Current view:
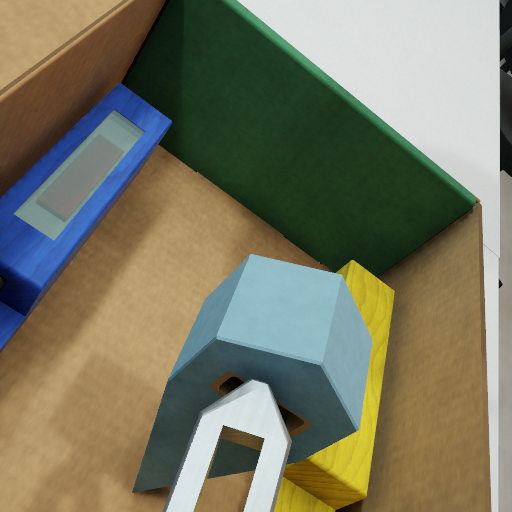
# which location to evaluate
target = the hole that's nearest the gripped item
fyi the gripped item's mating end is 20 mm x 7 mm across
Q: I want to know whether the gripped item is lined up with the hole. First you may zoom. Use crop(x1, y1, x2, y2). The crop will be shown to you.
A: crop(80, 232, 360, 512)
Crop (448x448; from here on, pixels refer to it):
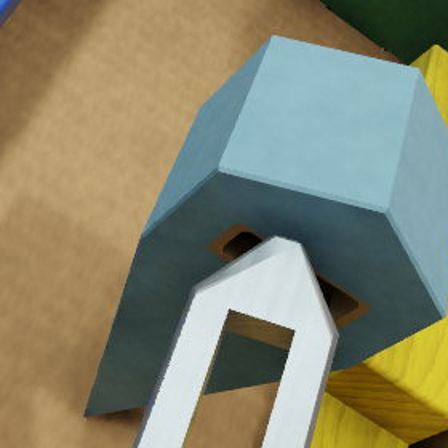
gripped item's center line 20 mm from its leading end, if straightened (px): (245, 375)
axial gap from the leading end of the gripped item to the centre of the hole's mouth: 0.0016 m
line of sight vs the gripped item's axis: 63°

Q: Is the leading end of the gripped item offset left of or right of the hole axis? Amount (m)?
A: left, 0.0017 m

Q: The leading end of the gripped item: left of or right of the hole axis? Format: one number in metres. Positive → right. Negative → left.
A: -0.0017
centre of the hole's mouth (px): (289, 278)
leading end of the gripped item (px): (286, 247)

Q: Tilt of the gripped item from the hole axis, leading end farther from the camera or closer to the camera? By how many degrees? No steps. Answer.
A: closer, 8°

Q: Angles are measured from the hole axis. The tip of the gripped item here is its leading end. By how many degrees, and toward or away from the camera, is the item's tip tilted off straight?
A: 8 degrees, toward the camera.
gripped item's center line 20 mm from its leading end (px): (242, 384)

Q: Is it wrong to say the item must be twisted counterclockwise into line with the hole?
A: Yes

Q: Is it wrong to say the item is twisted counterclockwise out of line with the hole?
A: No

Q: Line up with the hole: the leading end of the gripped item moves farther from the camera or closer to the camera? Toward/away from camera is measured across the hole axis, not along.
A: farther

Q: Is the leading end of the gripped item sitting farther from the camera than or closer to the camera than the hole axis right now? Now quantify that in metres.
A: closer, 0.0091 m
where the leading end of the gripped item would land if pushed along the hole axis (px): (288, 238)

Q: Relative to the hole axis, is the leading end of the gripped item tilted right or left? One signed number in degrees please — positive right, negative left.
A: 0
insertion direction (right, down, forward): [0.25, -0.63, 0.73]
